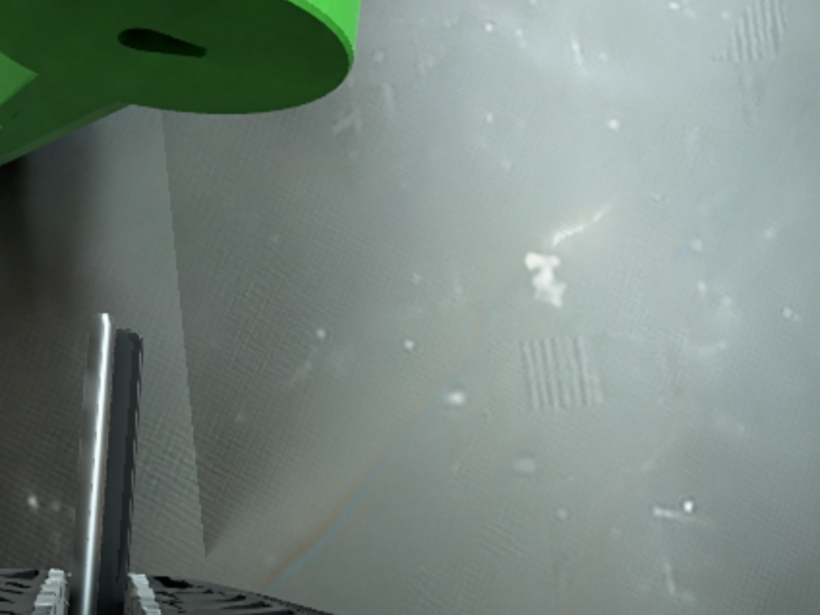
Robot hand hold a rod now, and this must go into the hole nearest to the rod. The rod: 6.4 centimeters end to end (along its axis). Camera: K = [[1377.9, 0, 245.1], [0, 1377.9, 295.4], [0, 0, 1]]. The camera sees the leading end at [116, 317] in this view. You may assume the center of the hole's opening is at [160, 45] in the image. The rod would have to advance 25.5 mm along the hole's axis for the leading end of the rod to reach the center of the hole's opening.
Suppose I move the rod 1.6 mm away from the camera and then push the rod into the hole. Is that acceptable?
No. That move goes the wrong way. Tilt the rod's rear end 4.6° left, pivoting on its leading end. Shift the rod 1.6 mm toward the camera. Then guide it straight in.
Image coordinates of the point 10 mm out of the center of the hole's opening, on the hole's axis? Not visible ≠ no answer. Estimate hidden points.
[144, 148]
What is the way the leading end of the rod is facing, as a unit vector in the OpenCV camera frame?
[0.05, -0.98, 0.21]
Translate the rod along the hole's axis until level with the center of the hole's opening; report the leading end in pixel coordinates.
[157, 51]
